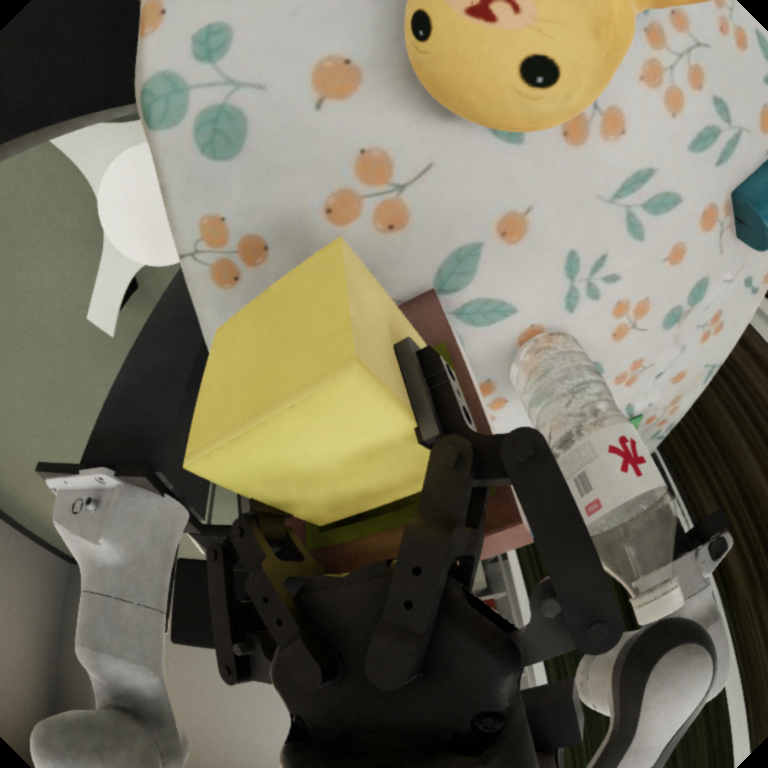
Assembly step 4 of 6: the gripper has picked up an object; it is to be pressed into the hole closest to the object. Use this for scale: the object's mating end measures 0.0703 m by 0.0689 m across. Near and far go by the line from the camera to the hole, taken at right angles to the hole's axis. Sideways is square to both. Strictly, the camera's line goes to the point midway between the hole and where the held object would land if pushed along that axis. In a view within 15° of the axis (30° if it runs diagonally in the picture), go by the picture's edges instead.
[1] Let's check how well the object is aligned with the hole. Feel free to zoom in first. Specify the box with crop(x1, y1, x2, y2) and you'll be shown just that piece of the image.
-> crop(190, 200, 580, 590)
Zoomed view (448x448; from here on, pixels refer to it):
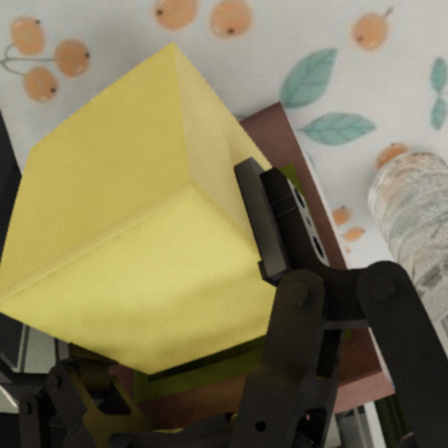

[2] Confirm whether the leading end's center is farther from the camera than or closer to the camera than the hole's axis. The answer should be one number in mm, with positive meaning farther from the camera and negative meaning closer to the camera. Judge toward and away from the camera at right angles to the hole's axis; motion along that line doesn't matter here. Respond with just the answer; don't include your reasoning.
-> -4.6

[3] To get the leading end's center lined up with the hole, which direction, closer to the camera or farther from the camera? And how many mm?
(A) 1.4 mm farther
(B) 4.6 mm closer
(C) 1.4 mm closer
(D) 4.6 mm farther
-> D

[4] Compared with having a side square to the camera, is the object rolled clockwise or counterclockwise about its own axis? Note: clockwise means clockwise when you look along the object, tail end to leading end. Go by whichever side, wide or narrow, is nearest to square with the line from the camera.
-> clockwise

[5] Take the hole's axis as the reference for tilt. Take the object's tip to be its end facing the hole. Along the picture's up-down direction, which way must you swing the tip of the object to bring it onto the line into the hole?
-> Downward

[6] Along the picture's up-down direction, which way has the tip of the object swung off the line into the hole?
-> Upward

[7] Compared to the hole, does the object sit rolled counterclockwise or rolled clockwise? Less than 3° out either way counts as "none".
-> none

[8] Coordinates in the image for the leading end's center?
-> (214, 269)

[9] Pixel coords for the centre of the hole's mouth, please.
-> (218, 278)

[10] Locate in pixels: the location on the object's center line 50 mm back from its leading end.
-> (128, 202)

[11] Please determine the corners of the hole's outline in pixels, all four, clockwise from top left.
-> (145, 243), (281, 180), (325, 325), (148, 382)

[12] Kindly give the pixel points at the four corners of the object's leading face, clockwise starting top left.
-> (144, 237), (273, 168), (318, 313), (150, 375)

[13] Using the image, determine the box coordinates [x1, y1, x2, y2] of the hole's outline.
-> [145, 180, 325, 382]

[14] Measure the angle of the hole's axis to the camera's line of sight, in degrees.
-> 41.1°

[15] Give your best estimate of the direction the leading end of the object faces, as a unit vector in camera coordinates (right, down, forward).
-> [0.53, 0.51, 0.68]

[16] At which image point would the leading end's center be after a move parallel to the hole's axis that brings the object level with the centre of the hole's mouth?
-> (226, 281)

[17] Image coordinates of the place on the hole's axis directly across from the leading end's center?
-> (205, 266)
